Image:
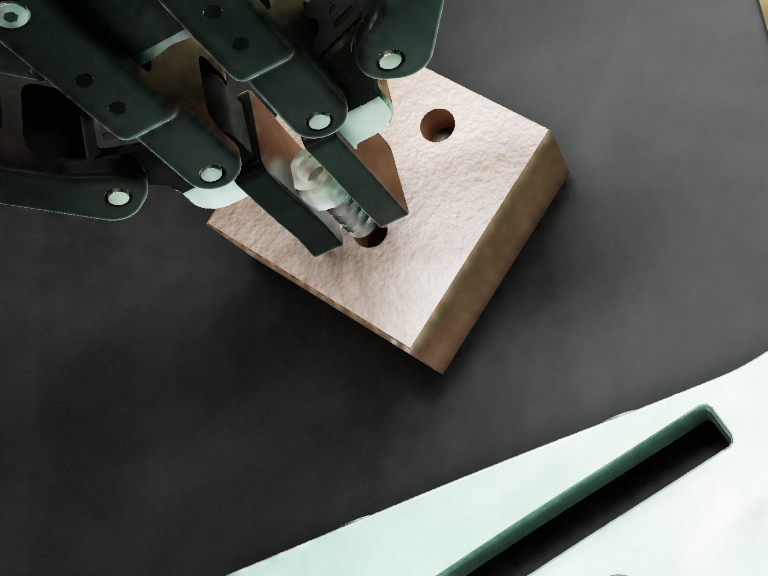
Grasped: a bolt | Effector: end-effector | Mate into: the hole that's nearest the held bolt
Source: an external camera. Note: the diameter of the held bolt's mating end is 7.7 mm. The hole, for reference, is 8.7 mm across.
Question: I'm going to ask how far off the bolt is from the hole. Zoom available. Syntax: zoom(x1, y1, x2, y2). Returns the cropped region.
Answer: zoom(290, 130, 460, 300)
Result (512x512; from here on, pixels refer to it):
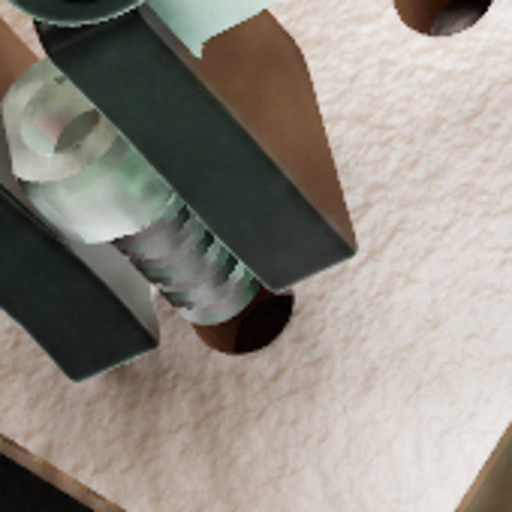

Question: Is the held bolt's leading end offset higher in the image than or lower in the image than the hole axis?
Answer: Lower

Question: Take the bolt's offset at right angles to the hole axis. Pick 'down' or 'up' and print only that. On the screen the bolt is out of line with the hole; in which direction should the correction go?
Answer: up

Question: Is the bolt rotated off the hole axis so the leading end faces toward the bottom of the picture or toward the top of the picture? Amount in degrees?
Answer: 11° down

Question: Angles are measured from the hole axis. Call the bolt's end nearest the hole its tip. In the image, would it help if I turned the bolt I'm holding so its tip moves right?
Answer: No

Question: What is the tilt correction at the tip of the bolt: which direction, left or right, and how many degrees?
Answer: Left, 8°

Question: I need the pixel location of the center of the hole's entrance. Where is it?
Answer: (241, 302)

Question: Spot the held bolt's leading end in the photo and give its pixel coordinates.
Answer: (217, 279)

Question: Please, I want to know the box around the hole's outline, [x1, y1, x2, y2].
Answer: [189, 249, 294, 354]

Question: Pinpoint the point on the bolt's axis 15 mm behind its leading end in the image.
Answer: (126, 182)

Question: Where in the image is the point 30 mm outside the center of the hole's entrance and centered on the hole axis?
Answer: (112, 173)

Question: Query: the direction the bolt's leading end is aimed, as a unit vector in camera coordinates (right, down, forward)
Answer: [0.43, 0.42, 0.80]

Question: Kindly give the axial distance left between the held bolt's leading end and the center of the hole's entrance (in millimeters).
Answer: 11.1

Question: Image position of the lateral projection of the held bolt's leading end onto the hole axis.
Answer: (196, 257)

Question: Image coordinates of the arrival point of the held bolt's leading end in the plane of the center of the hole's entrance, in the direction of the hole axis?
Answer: (261, 323)

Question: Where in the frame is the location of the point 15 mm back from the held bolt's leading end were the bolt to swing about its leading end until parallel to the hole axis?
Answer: (152, 214)
